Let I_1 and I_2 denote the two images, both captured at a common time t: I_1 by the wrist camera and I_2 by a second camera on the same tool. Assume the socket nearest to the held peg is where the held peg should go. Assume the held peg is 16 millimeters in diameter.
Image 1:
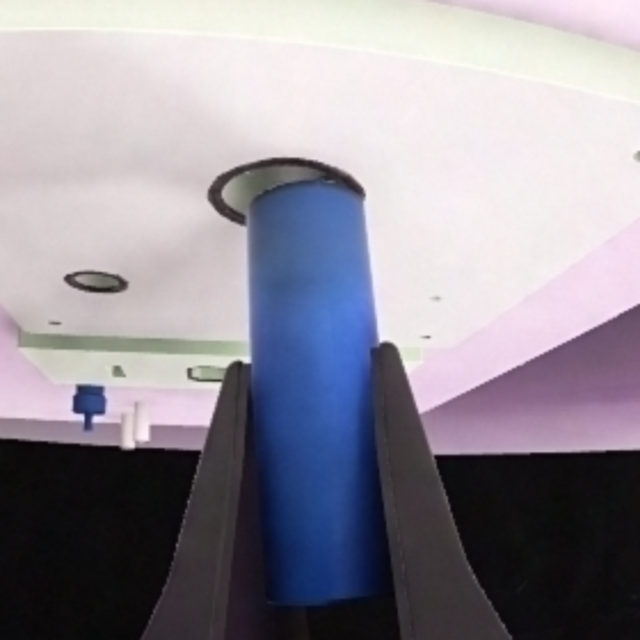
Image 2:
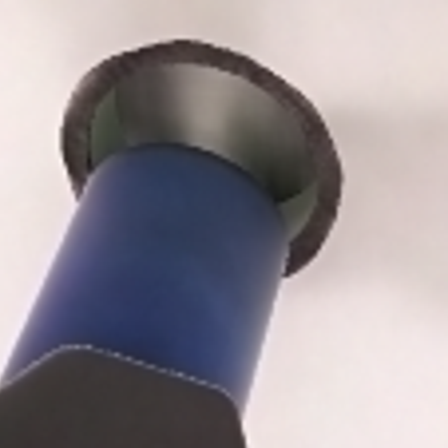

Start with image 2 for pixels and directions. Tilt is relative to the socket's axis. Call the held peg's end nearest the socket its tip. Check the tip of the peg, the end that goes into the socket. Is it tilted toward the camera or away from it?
Toward the camera
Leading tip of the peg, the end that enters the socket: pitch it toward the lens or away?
Away
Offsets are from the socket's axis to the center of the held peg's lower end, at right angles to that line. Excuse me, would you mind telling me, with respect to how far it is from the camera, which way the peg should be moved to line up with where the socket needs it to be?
Nearer the camera
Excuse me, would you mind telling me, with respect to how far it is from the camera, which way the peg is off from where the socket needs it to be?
Too far from the camera
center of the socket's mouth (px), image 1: (286, 198)
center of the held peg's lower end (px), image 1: (305, 209)
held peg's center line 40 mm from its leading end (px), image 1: (327, 514)
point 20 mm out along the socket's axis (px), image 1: (284, 337)
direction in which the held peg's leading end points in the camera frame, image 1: [-0.09, -0.94, 0.34]
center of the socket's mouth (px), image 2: (200, 168)
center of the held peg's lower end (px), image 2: (185, 223)
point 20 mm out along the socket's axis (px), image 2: (126, 341)
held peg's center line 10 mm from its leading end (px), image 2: (151, 318)
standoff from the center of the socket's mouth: 3 mm
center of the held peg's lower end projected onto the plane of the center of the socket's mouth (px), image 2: (194, 203)
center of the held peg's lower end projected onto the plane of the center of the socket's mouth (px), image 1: (305, 192)
